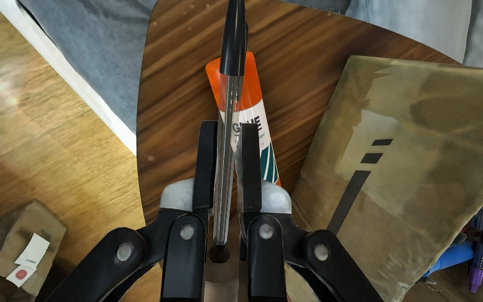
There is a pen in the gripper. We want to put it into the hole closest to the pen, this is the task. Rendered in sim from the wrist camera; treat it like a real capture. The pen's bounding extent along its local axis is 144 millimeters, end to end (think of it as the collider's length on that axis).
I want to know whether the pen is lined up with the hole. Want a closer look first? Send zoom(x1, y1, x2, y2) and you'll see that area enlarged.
zoom(180, 180, 280, 280)
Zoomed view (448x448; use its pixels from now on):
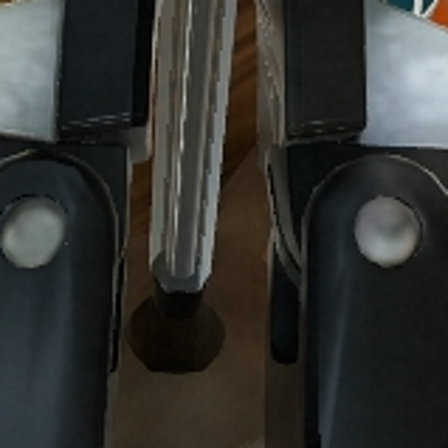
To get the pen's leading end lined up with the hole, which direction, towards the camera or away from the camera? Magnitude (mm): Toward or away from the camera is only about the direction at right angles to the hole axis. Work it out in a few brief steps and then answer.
Leading end at (177, 304), hole at (174, 332)
Gap along the axis ≈ 1.1 mm
Pushed straight in, it lands at (177, 310)
Its miss has a component of 22.8 px away from the camera
Scale that way ≈ 5.69 px/mm
Offset = 22.8 / 5.69 = 4.0 mm
Answer: 4.0 mm towards
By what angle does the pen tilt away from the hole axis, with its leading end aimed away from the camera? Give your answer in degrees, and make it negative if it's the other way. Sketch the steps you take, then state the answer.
If it were straight, the pen would be seen about 40° from end-on
It's seen about 33° from end-on
Its back end leans 40 - 33 = 7° towards the camera, so its leading end points away from the camera
Answer: 7
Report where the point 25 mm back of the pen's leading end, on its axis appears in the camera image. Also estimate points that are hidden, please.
(185, 197)
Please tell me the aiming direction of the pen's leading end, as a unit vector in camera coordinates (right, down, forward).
[-0.10, 0.83, 0.55]
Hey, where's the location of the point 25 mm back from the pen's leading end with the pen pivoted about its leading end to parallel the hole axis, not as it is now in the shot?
(185, 181)
